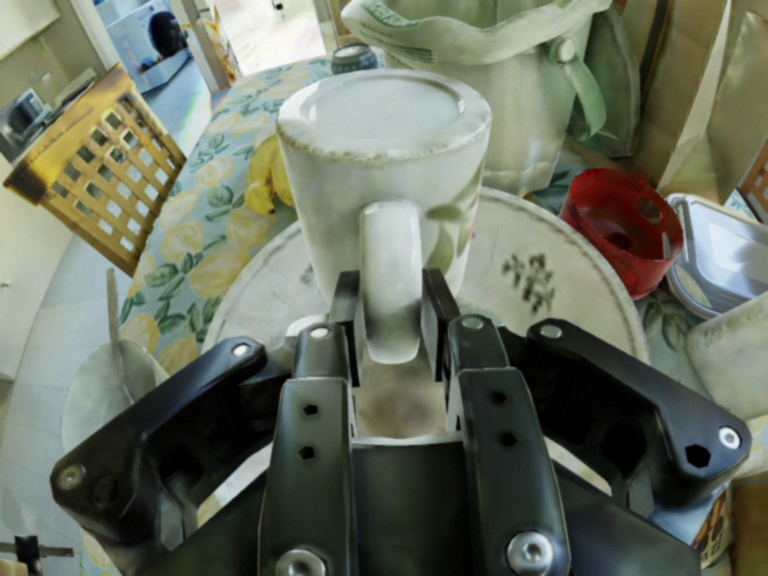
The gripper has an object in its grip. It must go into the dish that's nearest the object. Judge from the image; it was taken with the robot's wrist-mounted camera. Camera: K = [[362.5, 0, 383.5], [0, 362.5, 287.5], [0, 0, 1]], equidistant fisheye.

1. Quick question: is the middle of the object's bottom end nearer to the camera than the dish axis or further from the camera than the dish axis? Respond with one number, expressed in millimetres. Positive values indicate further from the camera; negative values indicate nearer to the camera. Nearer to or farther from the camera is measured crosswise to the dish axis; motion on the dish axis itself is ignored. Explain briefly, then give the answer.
Bottom at [389, 265], dish at [418, 354]
Gap along the axis ≈ 55.2 mm
Pushed straight in, it lands at [400, 312]
Its miss has a component of 45.2 px further from the camera
Scale that way ≈ 1.35 px/mm
Offset = 45.2 / 1.35 = 33.5 mm
So: 33.5

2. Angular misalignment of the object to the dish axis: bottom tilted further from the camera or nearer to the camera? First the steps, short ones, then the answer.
If it were straight, the object would be seen about 37° from end-on
It's seen about 41° from end-on
Its rear end leans 41 - 37 = 4° further from the camera, so its bottom points nearer to the camera
So: Nearer
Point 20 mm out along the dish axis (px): [416, 342]
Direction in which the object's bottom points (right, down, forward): [0.04, 0.60, 0.80]
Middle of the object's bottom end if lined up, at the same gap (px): [411, 314]
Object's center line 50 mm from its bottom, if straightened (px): [374, 200]
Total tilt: 8 deg
